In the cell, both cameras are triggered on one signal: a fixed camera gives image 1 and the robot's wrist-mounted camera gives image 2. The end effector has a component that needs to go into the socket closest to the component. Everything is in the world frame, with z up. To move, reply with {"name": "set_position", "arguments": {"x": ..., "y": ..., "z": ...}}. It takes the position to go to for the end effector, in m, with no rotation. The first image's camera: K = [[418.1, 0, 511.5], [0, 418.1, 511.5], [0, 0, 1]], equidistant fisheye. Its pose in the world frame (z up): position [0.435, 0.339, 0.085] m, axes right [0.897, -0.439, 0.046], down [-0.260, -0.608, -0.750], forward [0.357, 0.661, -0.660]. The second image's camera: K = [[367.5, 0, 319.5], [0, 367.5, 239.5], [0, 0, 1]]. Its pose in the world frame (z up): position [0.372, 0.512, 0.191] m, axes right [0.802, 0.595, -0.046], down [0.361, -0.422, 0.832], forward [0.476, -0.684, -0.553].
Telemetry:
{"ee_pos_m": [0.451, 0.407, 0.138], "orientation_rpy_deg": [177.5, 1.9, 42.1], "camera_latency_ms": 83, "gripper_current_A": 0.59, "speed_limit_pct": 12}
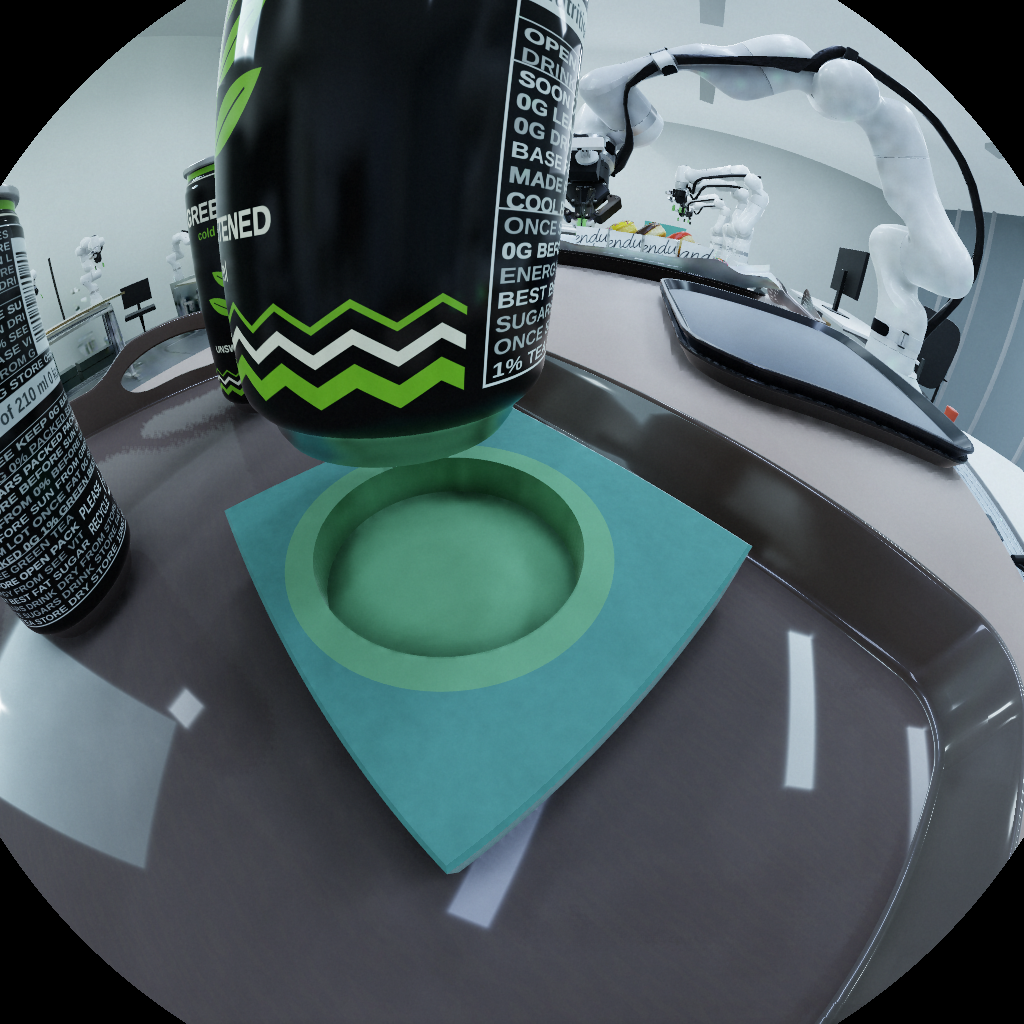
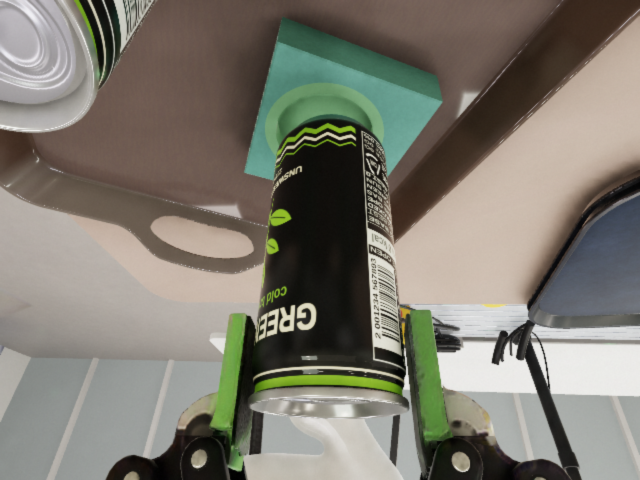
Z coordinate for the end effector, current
0.138 m
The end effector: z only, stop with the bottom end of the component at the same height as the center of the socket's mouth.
{"name": "set_position", "arguments": {"x": 0.451, "y": 0.407, "z": 0.114}}
